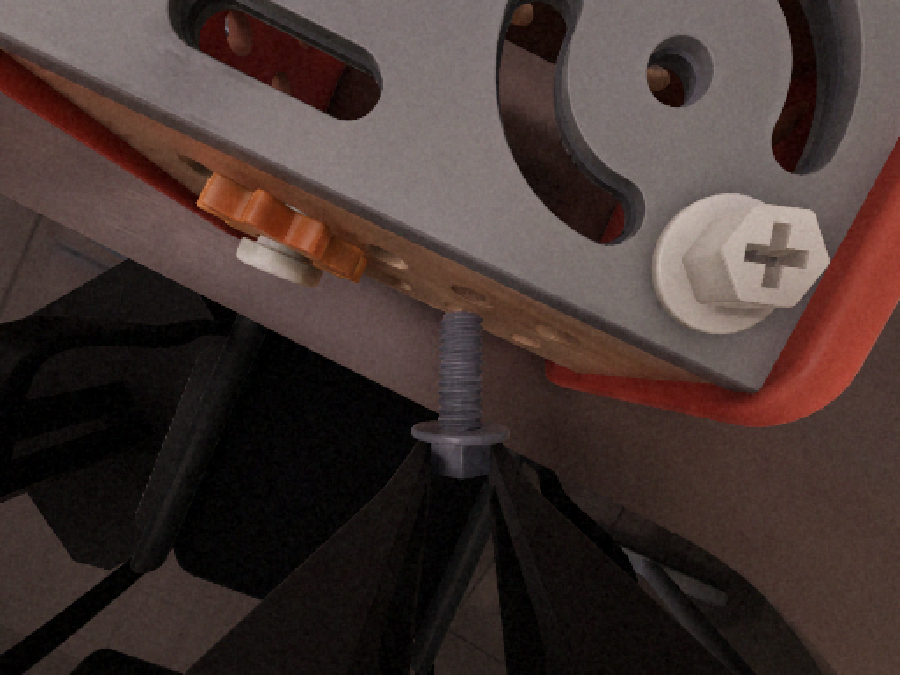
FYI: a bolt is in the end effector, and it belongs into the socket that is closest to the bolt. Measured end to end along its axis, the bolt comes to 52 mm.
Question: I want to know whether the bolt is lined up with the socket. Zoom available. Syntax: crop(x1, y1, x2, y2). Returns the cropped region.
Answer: crop(290, 240, 530, 480)
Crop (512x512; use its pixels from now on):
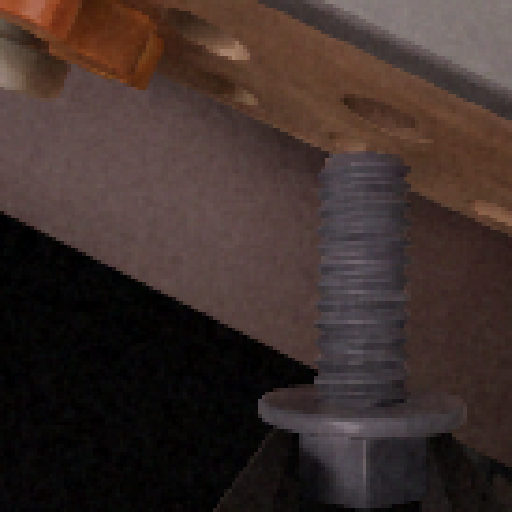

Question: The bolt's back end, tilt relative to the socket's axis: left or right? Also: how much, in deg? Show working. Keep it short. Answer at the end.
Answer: Leading end at (367, 159)
50 mm back along its center line: (364, 473)
If it were straight, that would be at (242, 443)
The difference has a component of 122.8 px right
At about 6.32 px/mm, that's 122.8 / 6.32 = 19.4 mm
Its back end leans asin(19.4 / 50) = 23° that way, so its leading end points left
Answer: Right, 23°
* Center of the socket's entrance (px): (387, 119)
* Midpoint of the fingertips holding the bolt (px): (360, 449)
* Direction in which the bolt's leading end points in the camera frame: [0.02, -0.99, 0.13]
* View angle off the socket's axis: 75°
